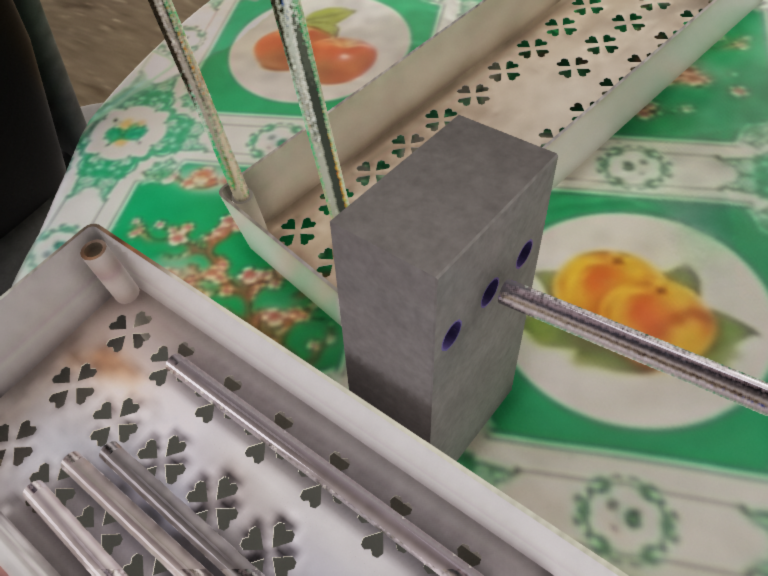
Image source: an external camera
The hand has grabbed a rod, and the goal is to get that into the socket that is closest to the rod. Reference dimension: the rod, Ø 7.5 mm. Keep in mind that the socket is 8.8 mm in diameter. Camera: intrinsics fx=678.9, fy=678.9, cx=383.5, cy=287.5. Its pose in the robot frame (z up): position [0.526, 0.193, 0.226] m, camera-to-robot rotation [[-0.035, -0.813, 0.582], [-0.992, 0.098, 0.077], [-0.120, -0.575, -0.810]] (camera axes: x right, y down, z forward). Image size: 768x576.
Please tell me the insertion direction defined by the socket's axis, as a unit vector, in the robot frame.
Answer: [0.64, 0.77, 0.00]
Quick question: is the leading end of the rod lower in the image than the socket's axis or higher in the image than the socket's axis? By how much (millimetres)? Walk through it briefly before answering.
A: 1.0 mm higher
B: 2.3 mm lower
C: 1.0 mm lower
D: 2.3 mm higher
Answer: Leading end at [504, 291], socket at [489, 292]
Gap along the axis ≈ 4.8 mm
Pushed straight in, it lands at [489, 283]
Its miss has a component of 7.9 px up in the image
Scale that way ≈ 3.44 px/mm
Offset = 7.9 / 3.44 = 2.3 mm
Answer: D
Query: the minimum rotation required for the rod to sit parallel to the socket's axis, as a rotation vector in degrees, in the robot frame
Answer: [2, -2, -4]
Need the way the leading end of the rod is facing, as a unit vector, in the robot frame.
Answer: [0.58, 0.81, -0.05]
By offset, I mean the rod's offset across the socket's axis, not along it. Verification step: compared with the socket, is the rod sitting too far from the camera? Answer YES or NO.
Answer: NO
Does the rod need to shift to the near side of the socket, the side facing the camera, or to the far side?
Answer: far
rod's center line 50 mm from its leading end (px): [681, 363]
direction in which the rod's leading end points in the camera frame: [-0.82, -0.37, 0.44]
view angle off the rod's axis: 73°
